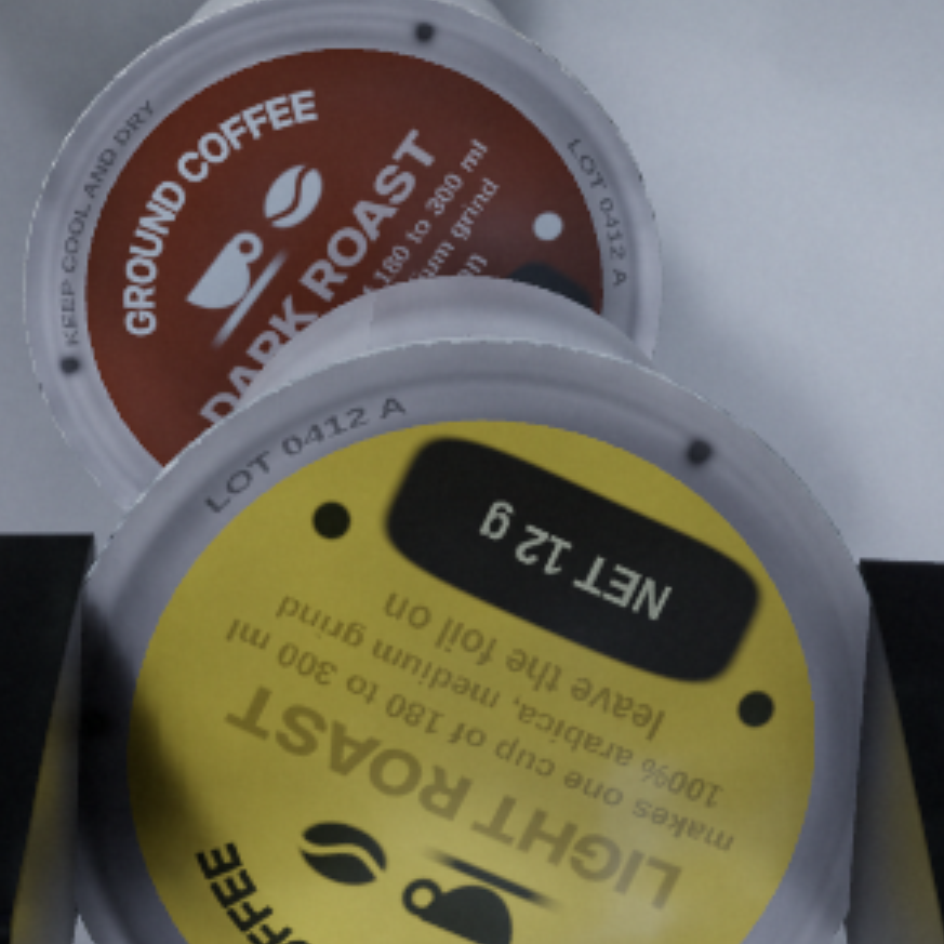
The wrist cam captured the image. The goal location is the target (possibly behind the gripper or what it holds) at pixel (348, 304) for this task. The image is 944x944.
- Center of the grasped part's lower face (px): [458, 514]
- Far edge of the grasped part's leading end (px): [465, 752]
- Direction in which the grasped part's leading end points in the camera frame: [-0.10, -0.13, 0.99]
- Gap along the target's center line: 17 mm
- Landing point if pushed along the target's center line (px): [451, 426]
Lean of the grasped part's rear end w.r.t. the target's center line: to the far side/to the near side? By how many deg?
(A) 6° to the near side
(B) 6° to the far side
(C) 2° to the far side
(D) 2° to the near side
A
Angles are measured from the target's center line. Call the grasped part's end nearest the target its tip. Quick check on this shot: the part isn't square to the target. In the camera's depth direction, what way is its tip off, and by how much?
Away from the camera, 6°
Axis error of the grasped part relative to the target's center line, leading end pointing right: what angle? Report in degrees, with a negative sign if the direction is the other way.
0
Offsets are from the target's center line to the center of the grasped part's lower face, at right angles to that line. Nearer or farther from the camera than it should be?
farther
